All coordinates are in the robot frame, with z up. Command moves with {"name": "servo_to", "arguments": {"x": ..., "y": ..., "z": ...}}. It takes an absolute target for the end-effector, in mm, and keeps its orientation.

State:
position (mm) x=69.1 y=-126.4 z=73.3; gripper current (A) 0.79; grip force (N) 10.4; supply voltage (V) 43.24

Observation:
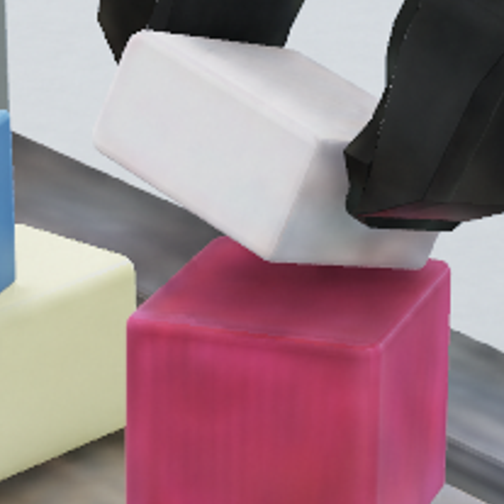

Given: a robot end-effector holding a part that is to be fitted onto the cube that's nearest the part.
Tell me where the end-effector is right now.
x=69.1 y=-126.4 z=73.3

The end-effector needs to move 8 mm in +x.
{"name": "servo_to", "arguments": {"x": 77.1, "y": -126.4, "z": 73.3}}

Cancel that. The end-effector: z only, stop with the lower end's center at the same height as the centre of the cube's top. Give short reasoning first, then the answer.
Now at x=69.1 y=-126.4 z=73.3
Move by x=0.0 y=0.0 z=-8.2
x: 69.1 + 0.0 = 69.1
y: -126.4 + 0.0 = -126.4
z: 73.3 - 8.2 = 65.1
Answer: {"name": "servo_to", "arguments": {"x": 69.1, "y": -126.4, "z": 65.1}}
